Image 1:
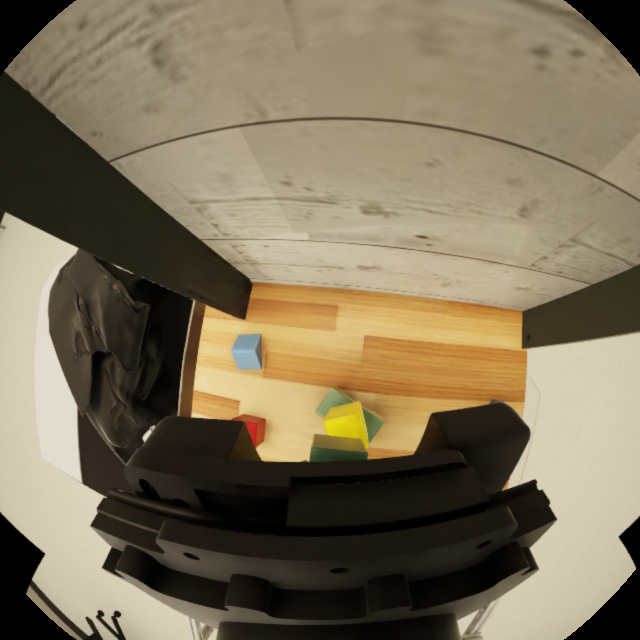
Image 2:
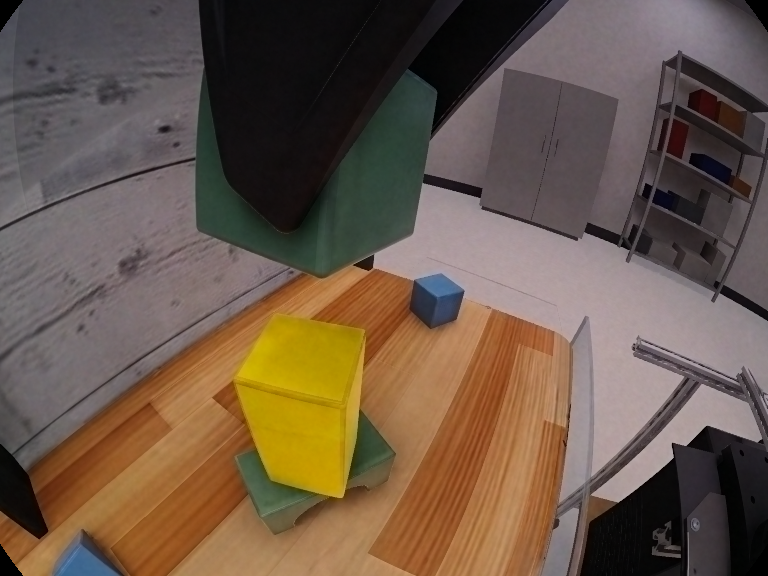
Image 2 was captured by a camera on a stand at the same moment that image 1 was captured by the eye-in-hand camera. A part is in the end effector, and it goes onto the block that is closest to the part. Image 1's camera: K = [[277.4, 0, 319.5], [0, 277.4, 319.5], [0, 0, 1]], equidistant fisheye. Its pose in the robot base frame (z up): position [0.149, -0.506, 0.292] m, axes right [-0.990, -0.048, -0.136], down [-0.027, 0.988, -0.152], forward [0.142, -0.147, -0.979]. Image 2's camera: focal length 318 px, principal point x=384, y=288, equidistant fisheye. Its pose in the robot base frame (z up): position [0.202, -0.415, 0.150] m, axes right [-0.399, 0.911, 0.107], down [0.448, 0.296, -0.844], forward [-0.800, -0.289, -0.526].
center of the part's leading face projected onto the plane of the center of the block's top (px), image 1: x=338, y=442
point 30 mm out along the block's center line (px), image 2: x=298, y=245

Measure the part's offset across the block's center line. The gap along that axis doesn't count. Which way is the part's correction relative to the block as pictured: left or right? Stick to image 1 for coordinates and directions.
Right

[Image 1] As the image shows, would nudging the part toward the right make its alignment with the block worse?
No

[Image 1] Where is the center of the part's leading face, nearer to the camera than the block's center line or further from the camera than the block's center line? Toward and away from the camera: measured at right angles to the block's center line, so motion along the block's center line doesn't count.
further

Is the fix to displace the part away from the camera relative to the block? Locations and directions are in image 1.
No
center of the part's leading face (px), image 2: x=308, y=233
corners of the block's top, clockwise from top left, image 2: x=274, y=311, x=366, y=328, x=345, y=406, x=230, y=378
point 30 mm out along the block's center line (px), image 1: x=343, y=446

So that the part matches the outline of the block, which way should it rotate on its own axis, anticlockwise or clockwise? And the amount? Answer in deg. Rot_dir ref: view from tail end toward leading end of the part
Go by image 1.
21° anticlockwise
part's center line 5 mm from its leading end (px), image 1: x=335, y=460
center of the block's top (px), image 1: x=346, y=434
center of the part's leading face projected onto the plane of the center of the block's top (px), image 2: x=312, y=372
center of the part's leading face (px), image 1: x=334, y=457
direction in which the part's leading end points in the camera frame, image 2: [-0.14, 0.89, 0.43]

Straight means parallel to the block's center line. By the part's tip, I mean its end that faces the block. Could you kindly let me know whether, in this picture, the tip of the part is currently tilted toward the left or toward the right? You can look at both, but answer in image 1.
The tip is tilted toward the left.

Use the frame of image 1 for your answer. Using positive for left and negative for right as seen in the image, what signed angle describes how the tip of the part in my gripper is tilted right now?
6°
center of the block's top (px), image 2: x=303, y=352

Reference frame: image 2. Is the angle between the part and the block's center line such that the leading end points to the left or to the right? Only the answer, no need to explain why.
left

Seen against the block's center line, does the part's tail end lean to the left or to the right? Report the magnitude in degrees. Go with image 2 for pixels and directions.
4° right
